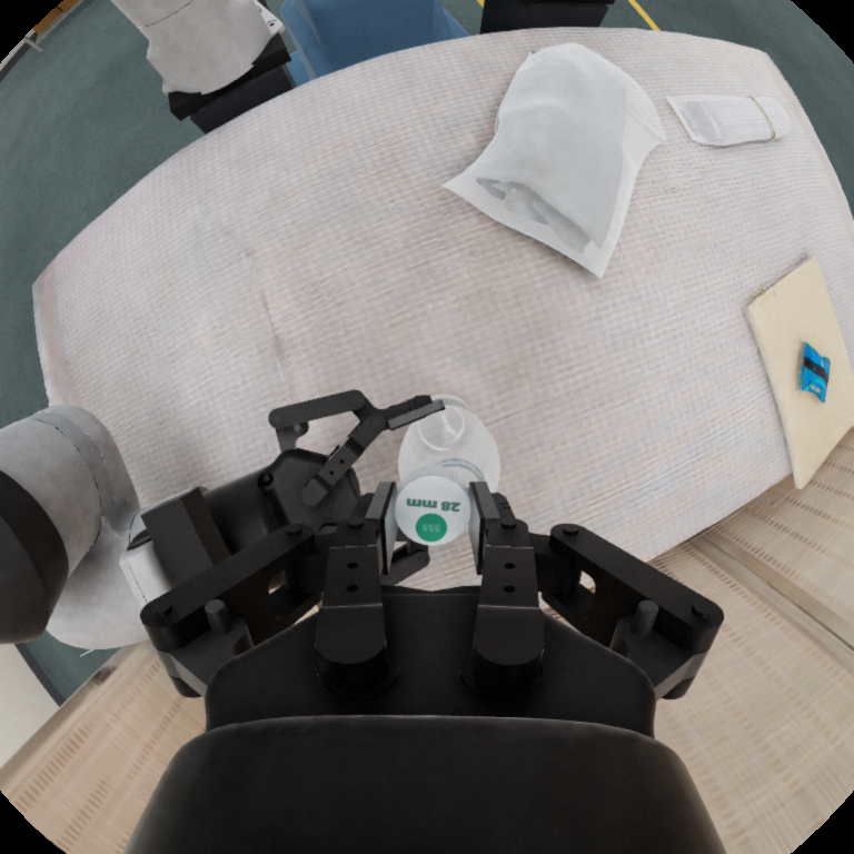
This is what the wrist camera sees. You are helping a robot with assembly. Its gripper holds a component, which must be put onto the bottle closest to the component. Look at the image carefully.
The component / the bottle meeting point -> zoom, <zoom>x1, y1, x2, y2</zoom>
<zoom>350, 430, 510, 590</zoom>
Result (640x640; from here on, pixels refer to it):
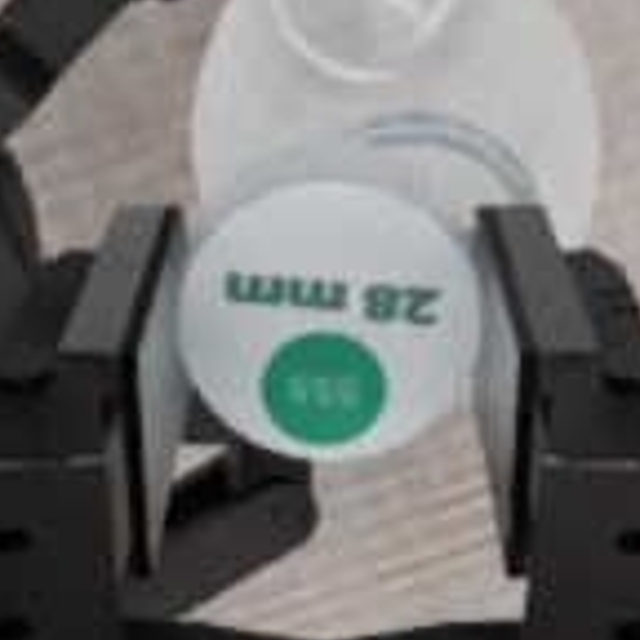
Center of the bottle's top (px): x=420, y=290
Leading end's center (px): x=330, y=280
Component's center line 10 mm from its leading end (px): x=330, y=312
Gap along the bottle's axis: 4.2 mm
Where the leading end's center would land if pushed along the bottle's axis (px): x=330, y=267
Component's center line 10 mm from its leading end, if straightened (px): x=329, y=313

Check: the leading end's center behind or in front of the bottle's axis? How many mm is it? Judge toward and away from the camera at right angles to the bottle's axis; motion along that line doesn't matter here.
3.4 mm in front
